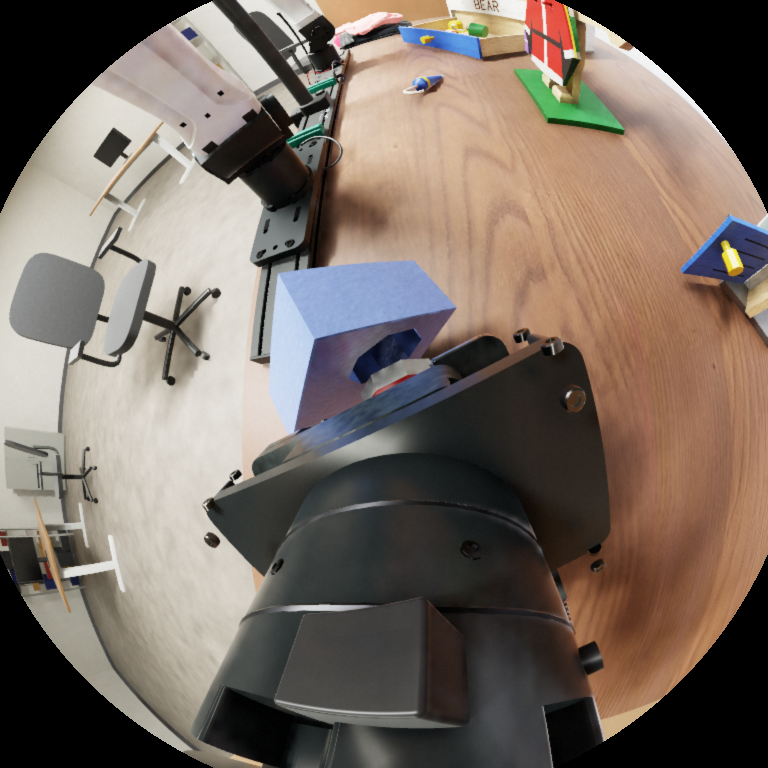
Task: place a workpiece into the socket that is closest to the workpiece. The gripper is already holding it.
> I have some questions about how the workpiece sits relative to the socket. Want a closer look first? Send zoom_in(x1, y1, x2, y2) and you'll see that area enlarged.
zoom_in(320, 270, 480, 430)
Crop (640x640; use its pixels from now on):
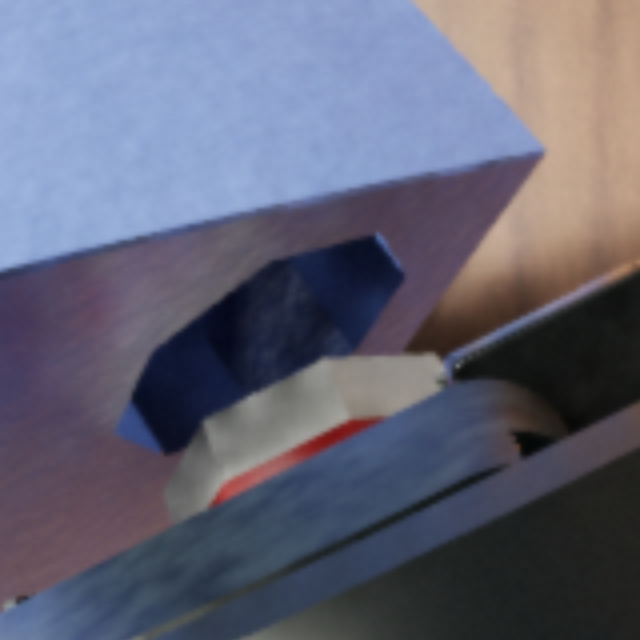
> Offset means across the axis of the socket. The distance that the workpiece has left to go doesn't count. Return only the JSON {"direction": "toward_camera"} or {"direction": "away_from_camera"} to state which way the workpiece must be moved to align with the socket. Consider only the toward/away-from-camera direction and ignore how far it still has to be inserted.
{"direction": "toward_camera"}
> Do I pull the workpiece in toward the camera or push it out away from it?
Pull it in toward the camera, 9.6 mm.
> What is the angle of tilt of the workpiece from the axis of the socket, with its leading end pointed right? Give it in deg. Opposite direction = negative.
10.9
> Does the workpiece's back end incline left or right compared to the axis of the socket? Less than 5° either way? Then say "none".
Left
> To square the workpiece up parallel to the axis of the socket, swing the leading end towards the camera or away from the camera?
Towards
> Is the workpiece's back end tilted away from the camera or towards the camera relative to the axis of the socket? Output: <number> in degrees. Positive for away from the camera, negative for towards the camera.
-10.4
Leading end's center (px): (317, 445)
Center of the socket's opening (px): (265, 351)
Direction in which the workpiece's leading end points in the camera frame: [-0.31, -0.83, 0.46]
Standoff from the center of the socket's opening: 11.5 mm
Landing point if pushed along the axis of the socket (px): (272, 379)
